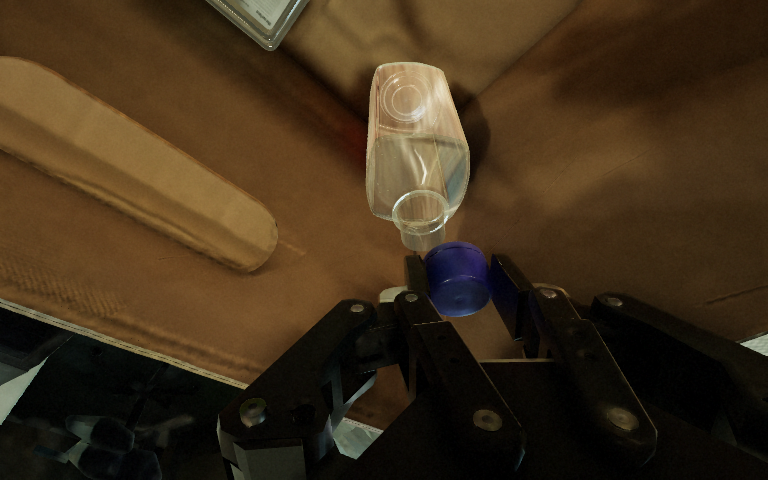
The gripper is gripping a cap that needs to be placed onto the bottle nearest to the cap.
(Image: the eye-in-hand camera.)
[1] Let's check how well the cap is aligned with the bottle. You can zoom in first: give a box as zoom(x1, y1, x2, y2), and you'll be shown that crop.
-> zoom(380, 150, 520, 290)
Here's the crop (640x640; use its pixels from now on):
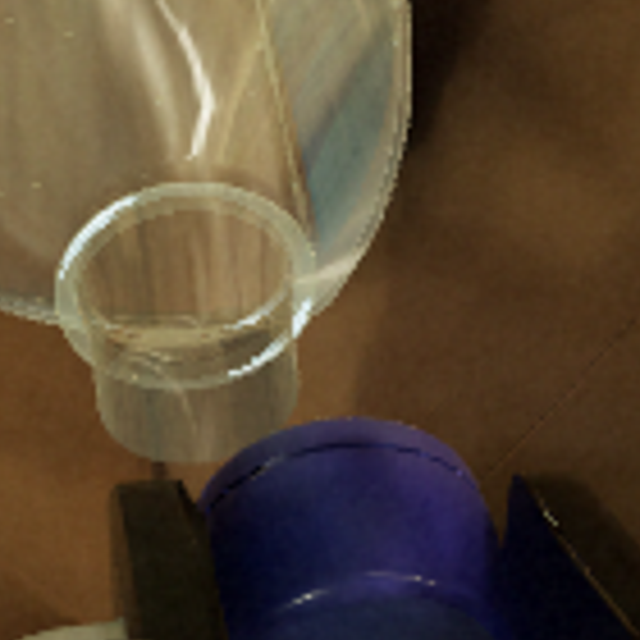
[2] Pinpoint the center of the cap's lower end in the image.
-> (333, 515)
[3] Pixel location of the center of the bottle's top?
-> (198, 396)
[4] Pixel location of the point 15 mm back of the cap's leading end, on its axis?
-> (354, 627)
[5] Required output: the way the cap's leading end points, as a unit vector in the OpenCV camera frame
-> [-0.01, -0.69, 0.73]
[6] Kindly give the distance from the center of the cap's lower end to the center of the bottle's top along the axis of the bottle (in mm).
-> 21 mm
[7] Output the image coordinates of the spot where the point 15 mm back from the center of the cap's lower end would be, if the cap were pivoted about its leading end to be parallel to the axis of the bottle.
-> (355, 628)
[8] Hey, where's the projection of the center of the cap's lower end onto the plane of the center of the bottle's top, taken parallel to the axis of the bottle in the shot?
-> (306, 378)
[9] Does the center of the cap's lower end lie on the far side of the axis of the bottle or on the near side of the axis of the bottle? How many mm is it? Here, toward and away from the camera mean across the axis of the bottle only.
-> 0 mm
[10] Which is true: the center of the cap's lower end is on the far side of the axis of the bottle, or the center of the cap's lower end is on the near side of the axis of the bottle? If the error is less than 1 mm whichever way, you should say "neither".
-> neither
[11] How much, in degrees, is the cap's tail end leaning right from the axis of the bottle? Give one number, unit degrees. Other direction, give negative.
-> 0
